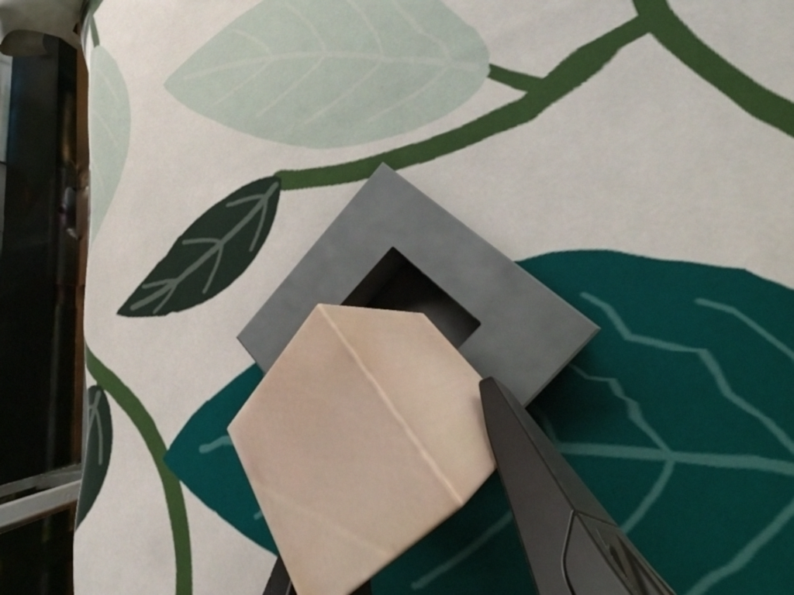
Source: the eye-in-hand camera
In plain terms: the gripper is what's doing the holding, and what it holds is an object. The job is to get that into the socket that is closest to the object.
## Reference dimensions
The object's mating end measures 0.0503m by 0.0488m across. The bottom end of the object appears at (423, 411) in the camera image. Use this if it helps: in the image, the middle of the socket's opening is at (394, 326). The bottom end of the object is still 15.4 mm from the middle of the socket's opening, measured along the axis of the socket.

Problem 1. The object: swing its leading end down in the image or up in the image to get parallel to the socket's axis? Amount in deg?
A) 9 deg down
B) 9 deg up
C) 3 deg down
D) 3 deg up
C
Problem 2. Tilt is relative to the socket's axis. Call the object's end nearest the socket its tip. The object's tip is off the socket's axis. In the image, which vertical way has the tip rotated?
Up
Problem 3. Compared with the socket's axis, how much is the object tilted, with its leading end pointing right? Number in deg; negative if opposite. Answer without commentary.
16
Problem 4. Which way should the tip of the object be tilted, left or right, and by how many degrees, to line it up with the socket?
Left, 16 degrees
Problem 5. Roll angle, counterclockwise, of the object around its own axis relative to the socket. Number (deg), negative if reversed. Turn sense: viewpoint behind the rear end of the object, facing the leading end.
-3
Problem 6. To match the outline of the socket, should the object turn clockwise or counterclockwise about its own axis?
counterclockwise
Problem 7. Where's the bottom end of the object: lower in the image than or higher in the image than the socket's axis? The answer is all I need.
lower
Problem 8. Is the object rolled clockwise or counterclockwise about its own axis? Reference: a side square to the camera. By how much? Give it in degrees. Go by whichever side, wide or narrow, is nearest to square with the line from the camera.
counterclockwise, 18 deg
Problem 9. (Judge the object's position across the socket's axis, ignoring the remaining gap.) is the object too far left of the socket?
no
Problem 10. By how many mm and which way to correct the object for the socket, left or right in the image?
15 mm left
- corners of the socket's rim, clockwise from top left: (391, 244), (482, 323), (397, 414), (318, 328)
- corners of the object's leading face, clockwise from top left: (422, 311), (529, 429), (425, 517), (347, 398)
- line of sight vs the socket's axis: 18 deg
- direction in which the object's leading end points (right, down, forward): [0.55, 0.08, 0.83]
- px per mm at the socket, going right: 2.3
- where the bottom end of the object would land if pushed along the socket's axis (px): (432, 404)
